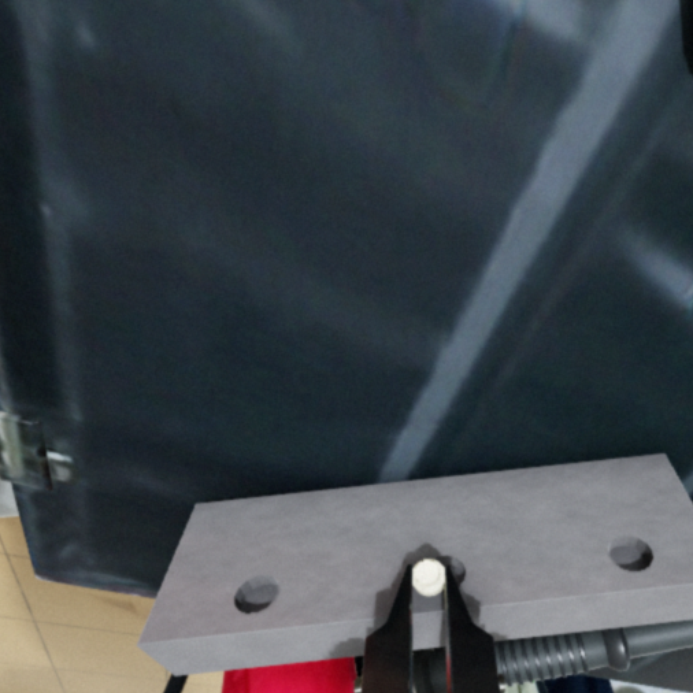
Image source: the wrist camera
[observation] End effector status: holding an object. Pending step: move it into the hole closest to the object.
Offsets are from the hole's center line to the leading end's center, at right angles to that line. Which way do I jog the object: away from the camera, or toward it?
away
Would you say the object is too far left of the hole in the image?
Yes
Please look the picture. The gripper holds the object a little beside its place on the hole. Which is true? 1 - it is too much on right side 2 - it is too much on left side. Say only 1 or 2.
2
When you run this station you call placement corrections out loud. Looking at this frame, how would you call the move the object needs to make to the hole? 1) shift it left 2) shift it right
2
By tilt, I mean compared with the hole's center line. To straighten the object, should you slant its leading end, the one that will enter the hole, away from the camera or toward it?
toward
